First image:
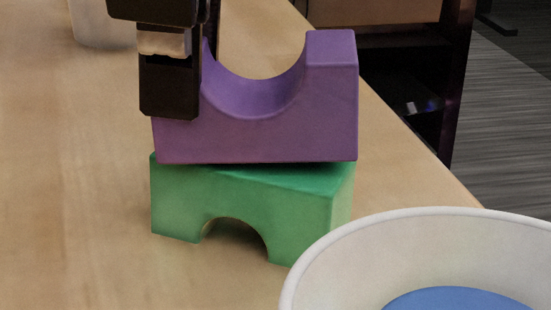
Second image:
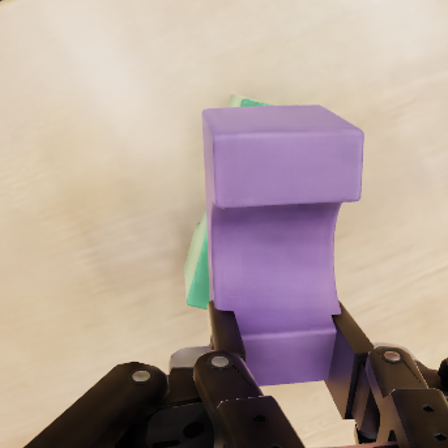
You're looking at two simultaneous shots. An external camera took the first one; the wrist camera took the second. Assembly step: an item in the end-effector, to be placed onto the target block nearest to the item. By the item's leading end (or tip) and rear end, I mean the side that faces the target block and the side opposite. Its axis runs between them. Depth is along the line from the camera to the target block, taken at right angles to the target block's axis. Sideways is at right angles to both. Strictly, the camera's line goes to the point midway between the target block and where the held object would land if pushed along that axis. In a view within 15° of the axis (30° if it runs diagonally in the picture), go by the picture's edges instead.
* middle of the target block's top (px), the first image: (254, 154)
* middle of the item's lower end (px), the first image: (259, 141)
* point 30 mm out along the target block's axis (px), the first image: (257, 83)
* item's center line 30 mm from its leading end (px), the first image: (255, 69)
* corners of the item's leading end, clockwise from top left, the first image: (172, 122), (353, 119), (358, 162), (155, 165)
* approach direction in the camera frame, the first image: [-0.05, 0.89, 0.46]
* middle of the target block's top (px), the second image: (265, 220)
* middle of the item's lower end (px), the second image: (263, 220)
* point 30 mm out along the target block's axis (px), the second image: (283, 249)
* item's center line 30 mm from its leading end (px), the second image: (282, 259)
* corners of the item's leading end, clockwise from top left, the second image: (201, 108), (322, 104), (313, 314), (210, 322)
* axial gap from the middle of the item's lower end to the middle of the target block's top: 5 mm
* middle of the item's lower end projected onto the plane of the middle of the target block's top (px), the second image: (261, 215)
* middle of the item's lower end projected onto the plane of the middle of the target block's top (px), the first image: (258, 152)
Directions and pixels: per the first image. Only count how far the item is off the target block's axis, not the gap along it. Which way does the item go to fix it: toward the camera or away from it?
Toward the camera, 1 mm.
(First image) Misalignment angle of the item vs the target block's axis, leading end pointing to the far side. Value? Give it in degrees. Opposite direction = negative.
0.4
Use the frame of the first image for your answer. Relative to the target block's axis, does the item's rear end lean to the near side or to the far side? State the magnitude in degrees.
near side, 0.4 deg
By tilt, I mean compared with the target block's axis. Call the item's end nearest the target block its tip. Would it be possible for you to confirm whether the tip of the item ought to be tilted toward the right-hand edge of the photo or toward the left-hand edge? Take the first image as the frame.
It ought to be tilted toward the left-hand edge.
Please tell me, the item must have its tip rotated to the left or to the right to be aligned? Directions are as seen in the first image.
To the left.
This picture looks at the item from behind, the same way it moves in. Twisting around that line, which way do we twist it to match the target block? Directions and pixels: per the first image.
Clockwise.
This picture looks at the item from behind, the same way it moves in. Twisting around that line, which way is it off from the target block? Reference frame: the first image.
Counterclockwise.
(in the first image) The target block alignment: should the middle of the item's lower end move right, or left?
left
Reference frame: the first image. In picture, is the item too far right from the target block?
Yes
